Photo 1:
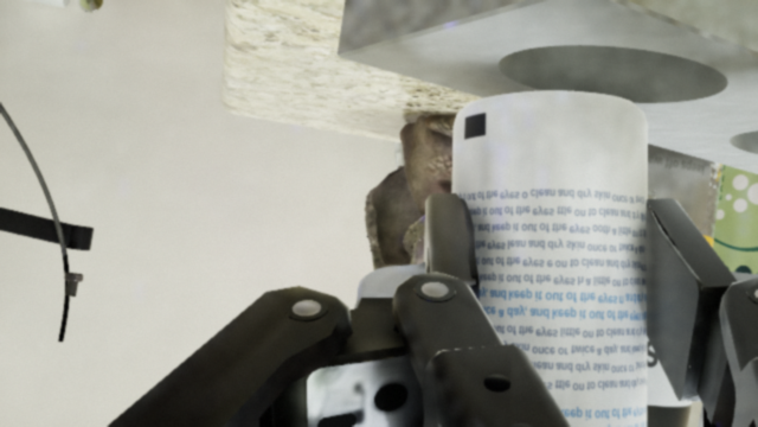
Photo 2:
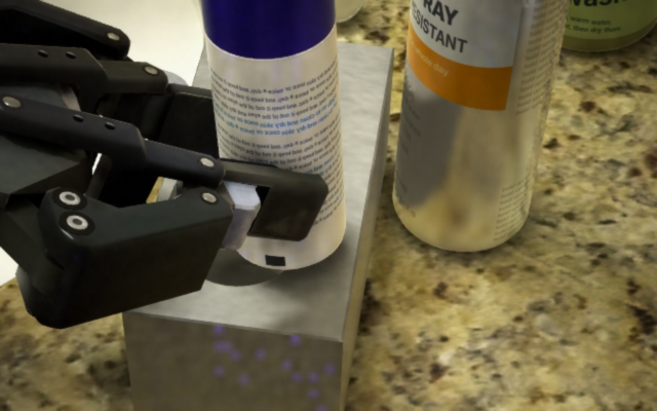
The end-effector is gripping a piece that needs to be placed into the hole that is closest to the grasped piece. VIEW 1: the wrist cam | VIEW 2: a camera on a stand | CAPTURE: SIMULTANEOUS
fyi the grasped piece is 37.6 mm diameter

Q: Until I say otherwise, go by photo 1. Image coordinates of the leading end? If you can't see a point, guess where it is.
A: (548, 107)
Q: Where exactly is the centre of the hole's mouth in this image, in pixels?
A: (608, 77)
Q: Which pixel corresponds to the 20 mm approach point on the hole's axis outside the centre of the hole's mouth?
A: (595, 185)
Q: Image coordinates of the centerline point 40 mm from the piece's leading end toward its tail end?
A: (546, 310)
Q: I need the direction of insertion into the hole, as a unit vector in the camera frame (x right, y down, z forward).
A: [0.14, -0.99, 0.06]
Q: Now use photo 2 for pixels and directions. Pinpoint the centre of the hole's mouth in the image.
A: (238, 238)
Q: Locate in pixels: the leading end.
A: (288, 234)
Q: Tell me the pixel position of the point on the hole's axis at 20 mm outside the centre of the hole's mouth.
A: (237, 195)
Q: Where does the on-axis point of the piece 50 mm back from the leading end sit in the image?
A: (277, 112)
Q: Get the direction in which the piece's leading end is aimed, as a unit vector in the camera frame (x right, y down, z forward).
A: [0.04, 0.74, 0.67]
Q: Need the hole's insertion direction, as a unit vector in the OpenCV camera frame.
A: [-0.02, 0.68, 0.74]
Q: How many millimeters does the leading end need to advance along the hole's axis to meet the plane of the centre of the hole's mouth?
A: 4 mm
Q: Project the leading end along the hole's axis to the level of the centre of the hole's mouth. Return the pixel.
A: (288, 242)
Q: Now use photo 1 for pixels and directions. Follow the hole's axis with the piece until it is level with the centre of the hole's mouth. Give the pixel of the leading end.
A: (551, 87)
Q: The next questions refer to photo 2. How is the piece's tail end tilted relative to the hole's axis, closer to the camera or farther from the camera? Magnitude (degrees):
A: farther, 6 deg
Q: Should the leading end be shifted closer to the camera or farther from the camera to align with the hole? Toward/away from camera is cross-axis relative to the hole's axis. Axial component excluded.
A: farther
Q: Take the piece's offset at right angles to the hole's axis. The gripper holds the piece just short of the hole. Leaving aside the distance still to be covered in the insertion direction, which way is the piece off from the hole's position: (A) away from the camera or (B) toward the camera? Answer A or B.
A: B
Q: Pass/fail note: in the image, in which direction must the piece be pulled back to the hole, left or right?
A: Left
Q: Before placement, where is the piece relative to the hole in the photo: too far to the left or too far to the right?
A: It's too far to the right.
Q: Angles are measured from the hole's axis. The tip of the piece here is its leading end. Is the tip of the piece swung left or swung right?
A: It's swung right.
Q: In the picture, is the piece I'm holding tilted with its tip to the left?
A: No
